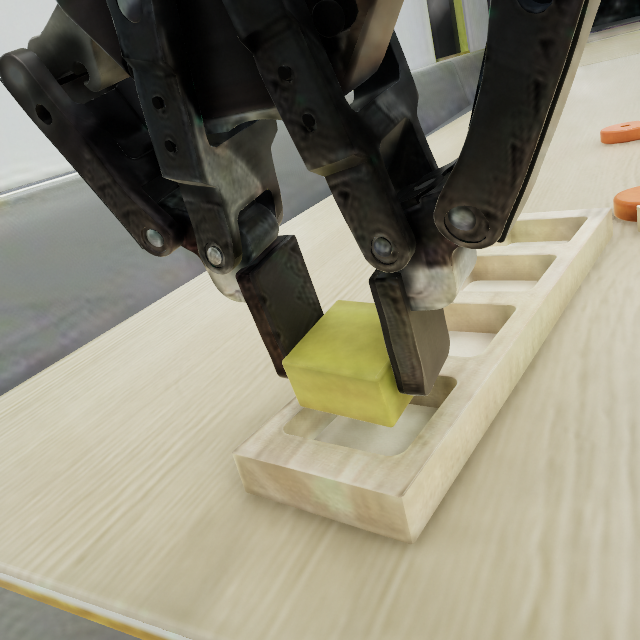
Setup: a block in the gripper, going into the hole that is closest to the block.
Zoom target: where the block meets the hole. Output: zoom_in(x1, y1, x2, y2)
zoom_in(250, 200, 610, 560)
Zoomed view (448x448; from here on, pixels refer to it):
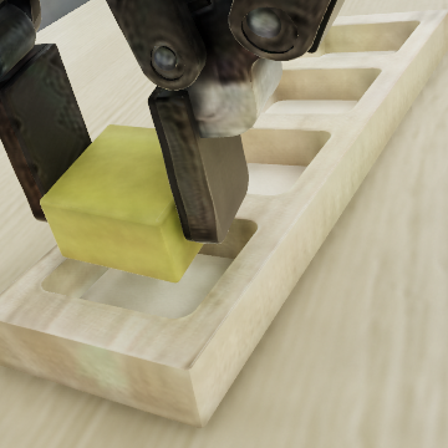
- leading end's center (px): [149, 226]
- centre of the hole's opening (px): [150, 254]
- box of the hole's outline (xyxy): [33, 205, 266, 321]
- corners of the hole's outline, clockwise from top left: [33, 287], [124, 205], [266, 221], [185, 321]
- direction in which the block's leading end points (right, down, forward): [0.29, 0.81, 0.52]
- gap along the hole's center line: 5.1 mm
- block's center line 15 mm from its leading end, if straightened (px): [136, 168]
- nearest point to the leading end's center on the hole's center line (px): [145, 235]
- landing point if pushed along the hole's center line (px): [154, 245]
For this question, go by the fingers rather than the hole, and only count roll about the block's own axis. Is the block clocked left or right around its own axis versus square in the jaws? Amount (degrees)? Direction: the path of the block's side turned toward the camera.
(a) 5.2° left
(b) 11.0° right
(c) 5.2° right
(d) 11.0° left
a
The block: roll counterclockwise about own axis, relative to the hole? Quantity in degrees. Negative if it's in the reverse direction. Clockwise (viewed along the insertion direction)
-0.3
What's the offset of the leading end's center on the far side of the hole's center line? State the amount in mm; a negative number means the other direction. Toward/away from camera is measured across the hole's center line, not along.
+3.7
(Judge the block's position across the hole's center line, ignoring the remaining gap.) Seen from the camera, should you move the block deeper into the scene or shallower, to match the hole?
Shallower
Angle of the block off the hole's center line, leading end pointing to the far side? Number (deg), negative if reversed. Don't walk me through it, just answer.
+10.1
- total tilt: 10.8°
